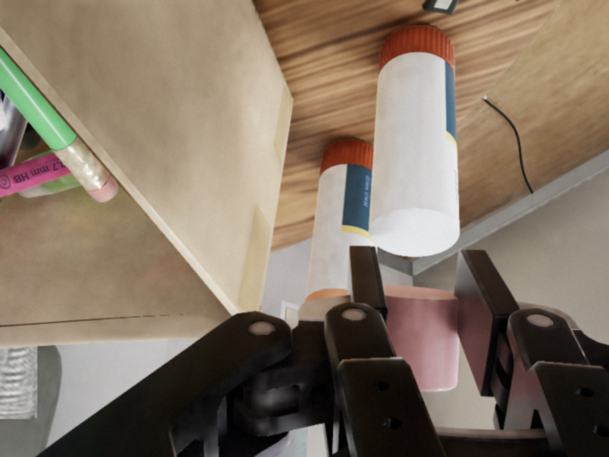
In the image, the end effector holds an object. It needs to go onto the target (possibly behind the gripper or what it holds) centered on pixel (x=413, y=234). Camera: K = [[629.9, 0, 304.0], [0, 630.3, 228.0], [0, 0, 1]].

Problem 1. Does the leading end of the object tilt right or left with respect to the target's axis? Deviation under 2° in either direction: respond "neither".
right
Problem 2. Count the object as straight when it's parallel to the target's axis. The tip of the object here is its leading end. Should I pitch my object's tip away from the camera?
Yes.
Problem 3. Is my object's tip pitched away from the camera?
No.
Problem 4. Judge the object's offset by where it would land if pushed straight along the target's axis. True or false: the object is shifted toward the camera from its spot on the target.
True
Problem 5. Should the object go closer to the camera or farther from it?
Farther
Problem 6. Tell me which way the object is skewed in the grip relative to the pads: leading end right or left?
right
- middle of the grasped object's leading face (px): (411, 291)
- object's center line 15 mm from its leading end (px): (407, 345)
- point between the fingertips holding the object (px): (413, 279)
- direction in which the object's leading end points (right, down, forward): [0.06, -1.00, -0.04]
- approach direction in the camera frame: [0.11, -0.83, 0.54]
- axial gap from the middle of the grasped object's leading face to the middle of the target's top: 20.9 mm
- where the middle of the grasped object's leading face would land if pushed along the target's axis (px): (412, 228)
